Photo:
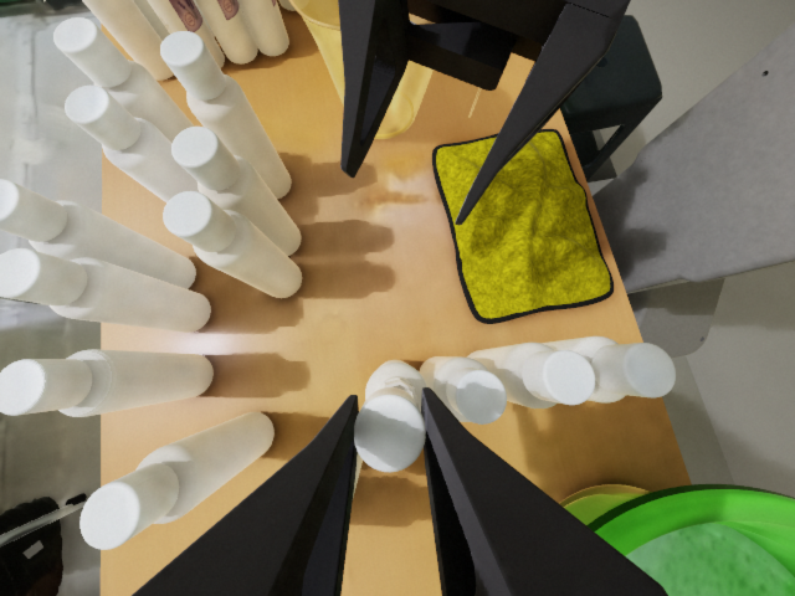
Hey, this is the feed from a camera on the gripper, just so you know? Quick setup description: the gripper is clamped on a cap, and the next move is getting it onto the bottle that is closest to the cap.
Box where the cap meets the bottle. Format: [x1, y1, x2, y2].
[330, 350, 460, 480]
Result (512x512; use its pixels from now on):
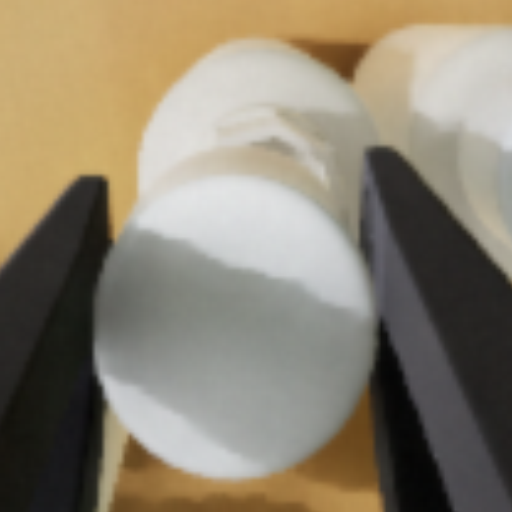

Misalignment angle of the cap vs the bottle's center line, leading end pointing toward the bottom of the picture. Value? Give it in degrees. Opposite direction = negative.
0

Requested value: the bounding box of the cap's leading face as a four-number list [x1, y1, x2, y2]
[116, 144, 358, 399]

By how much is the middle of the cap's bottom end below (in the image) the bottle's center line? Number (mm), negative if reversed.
3

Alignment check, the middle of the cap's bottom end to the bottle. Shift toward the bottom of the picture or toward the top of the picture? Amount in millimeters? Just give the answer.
up, 3 mm

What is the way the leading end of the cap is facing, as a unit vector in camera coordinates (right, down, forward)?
[-0.01, 0.20, 0.98]

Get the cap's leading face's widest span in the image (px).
255 px

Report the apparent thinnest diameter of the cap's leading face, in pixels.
240 px

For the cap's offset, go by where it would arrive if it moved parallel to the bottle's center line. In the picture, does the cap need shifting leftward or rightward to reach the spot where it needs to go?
It needs shifting rightward.

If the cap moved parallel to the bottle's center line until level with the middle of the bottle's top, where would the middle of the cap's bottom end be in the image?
[238, 238]

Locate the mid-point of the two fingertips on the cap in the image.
[236, 210]

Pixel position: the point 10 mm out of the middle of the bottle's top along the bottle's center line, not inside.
[268, 223]
